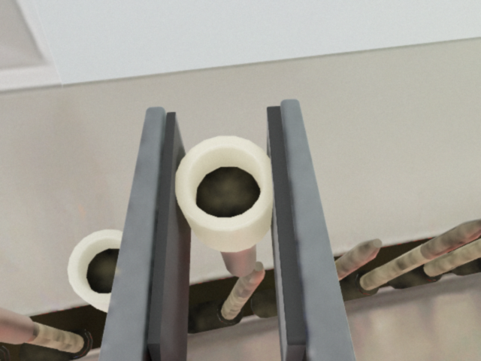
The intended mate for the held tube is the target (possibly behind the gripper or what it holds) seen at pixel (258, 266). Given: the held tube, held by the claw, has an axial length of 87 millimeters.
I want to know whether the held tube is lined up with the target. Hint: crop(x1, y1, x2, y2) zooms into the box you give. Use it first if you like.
crop(180, 220, 280, 320)
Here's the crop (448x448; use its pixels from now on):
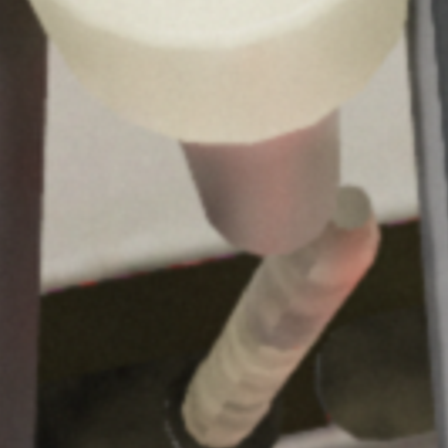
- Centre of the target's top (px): (349, 206)
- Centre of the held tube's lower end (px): (269, 184)
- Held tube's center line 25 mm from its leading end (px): (257, 118)
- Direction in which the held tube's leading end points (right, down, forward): [0.04, 0.36, 0.93]
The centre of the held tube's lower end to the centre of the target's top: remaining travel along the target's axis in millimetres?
Unclear when looking along the axis: probably 0 to 9 mm. A look from the side would settle it.
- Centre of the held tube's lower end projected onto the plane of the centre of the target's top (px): (263, 197)
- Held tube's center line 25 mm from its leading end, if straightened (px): (303, 109)
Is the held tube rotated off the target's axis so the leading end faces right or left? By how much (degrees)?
8 degrees right
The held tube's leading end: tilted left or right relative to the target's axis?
Right
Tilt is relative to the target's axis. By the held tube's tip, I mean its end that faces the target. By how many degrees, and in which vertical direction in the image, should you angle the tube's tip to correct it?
2° down
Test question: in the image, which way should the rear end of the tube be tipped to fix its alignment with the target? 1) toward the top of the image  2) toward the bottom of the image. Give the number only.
1
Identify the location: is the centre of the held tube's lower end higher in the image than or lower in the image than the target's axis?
Higher
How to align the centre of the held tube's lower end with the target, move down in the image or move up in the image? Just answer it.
Down
